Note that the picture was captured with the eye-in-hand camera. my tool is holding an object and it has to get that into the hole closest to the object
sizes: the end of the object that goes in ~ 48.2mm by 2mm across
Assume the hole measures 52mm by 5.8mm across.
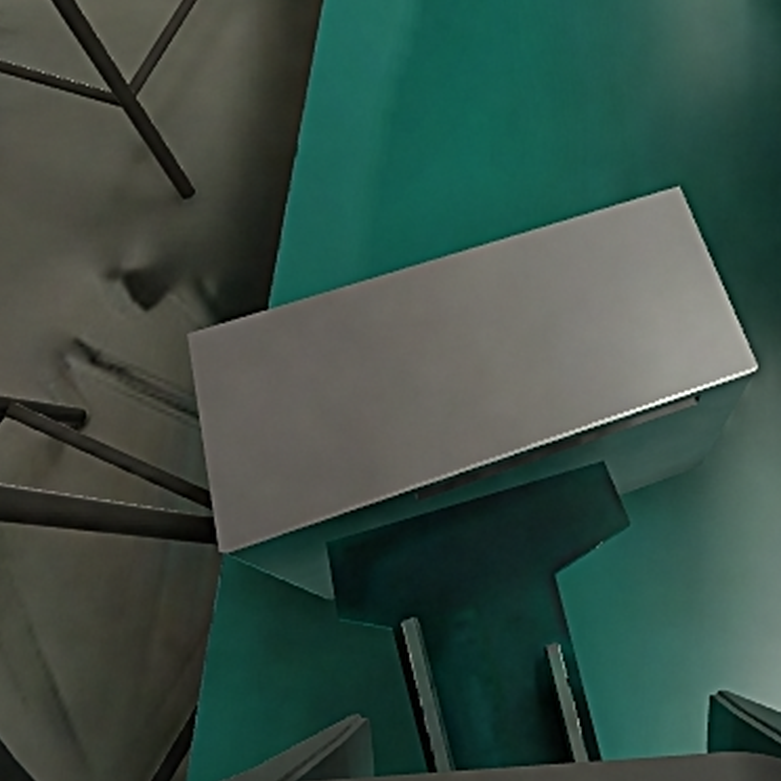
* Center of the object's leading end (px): (468, 497)
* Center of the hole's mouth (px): (561, 447)
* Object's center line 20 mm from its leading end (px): (500, 622)
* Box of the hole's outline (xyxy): [413, 394, 700, 500]
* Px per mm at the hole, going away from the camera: 1.3
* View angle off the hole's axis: 78°
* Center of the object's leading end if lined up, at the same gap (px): (567, 465)
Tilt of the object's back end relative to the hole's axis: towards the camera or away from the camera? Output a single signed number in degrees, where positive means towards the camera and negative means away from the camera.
+4
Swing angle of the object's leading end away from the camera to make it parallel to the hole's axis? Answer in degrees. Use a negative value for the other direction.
-4
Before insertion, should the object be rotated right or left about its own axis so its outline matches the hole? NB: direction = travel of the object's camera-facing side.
Left
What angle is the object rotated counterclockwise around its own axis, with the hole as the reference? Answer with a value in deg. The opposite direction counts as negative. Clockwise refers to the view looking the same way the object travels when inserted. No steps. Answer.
-3
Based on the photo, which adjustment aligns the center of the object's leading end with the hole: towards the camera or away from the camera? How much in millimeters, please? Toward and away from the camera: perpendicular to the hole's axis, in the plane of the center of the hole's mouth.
3 mm away
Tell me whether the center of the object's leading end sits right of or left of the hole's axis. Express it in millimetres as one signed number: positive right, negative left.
-17
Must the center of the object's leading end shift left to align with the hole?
No
